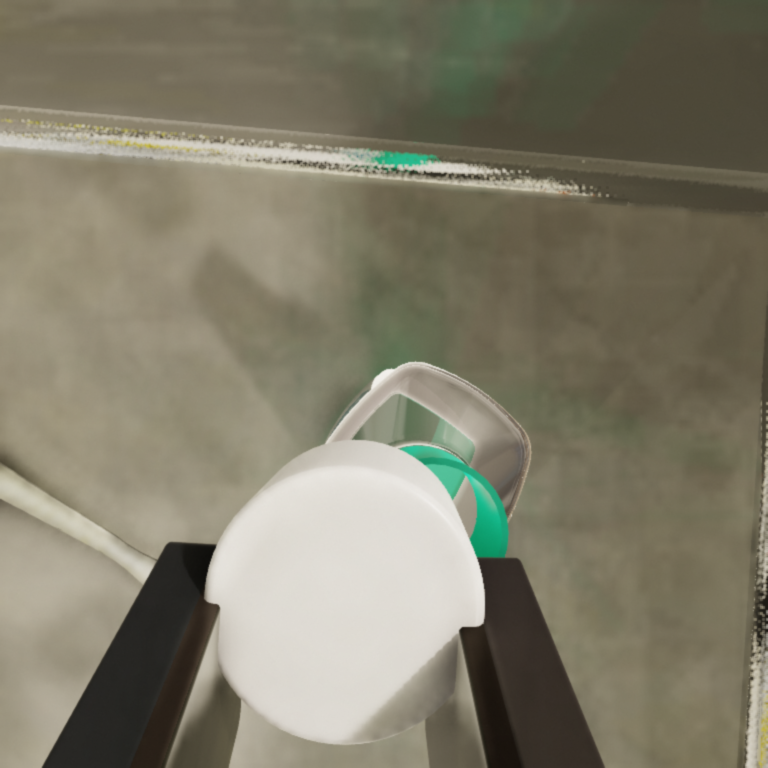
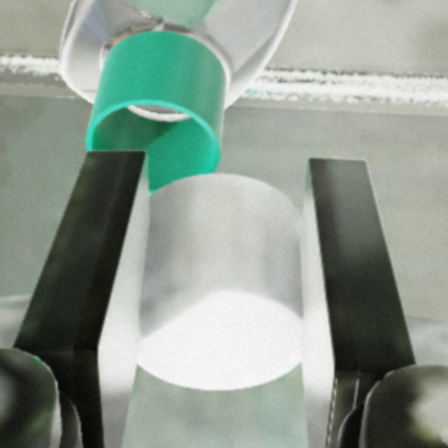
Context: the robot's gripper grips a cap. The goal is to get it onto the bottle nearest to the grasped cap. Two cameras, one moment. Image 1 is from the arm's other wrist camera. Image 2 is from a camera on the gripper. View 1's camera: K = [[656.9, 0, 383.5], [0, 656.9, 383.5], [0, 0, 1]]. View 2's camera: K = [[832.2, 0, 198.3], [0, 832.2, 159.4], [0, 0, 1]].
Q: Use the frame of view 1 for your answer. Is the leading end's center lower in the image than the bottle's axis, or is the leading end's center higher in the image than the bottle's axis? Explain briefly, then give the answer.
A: Leading end at [355, 547], bottle at [432, 534]
Gap along the axis ≈ 13.6 mm
Pushed straight on, it lands at [353, 520]
Its miss has a component of 15.5 px up in the image
Scale that way ≈ 7.71 px/mm
Offset = 15.5 / 7.71 = 2.0 mm
=> higher

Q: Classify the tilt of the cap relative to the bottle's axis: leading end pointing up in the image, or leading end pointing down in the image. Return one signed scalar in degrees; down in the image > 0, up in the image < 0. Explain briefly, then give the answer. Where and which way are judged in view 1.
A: Leading end at [355, 547]
10 mm back along its center line: [349, 576]
If it were straight, that would be at [357, 574]
The difference has a component of 2.4 px down in the image
At about 10.72 px/mm, that's 2.4 / 10.72 = 0.2 mm
Its tail end leans asin(0.2 / 10) = 1° that way, so its leading end points up in the image
=> -1

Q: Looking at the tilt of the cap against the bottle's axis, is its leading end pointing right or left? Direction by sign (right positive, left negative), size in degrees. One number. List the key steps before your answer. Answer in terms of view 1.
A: Leading end at [355, 547]
10 mm back along its center line: [349, 576]
If it were straight, that would be at [357, 574]
The difference has a component of 8.0 px left
At about 10.75 px/mm, that's 8.0 / 10.75 = 0.7 mm
Its tail end leans asin(0.7 / 10) = 4° that way, so its leading end points right
=> +4
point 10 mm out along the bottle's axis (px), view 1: [444, 555]
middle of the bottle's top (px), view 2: [152, 149]
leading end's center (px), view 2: [217, 231]
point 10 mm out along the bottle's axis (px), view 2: [144, 201]
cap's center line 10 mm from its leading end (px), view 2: [217, 290]
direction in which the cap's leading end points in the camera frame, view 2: [0.00, -0.71, 0.70]
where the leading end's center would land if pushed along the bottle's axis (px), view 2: [222, 159]
